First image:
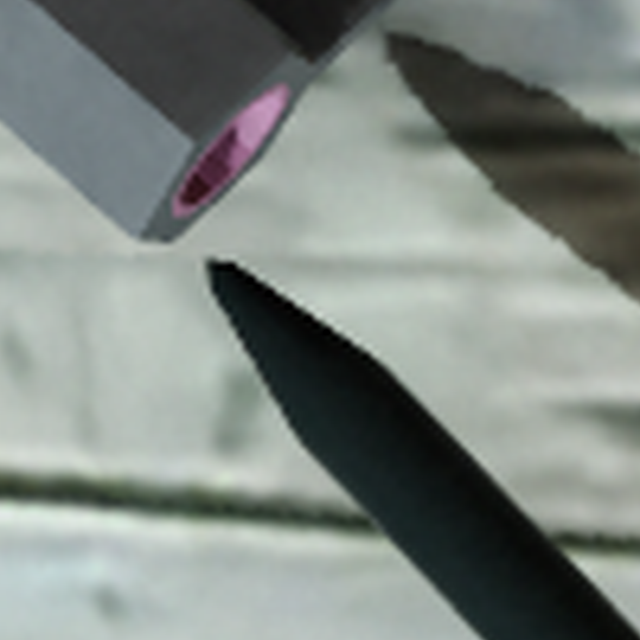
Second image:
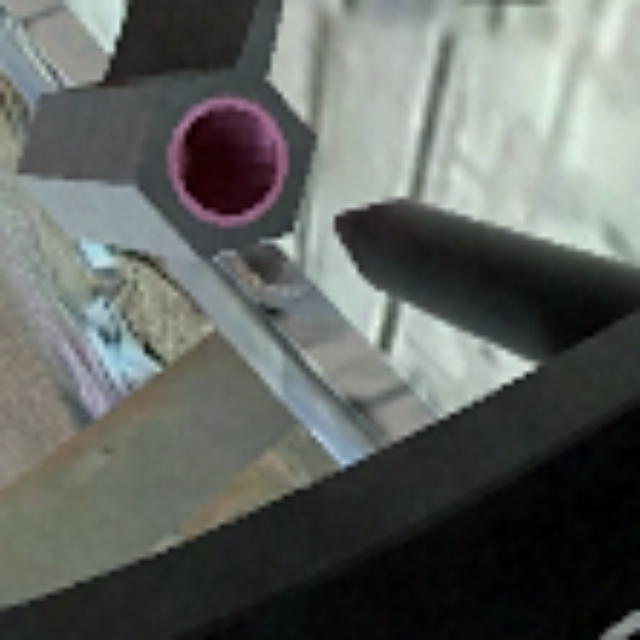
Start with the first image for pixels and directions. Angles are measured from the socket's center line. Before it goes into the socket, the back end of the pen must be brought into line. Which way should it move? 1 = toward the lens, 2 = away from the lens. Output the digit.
2
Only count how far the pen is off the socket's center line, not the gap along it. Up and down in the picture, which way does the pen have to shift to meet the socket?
Up
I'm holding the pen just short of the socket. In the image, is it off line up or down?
down
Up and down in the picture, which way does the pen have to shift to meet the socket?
Up
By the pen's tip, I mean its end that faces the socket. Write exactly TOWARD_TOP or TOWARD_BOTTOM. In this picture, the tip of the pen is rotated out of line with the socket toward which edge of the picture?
TOWARD_TOP
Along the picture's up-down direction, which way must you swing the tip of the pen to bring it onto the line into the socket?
Downward
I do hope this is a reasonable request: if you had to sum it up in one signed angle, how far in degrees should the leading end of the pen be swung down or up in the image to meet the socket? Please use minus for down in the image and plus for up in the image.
-5°
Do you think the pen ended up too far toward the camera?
No
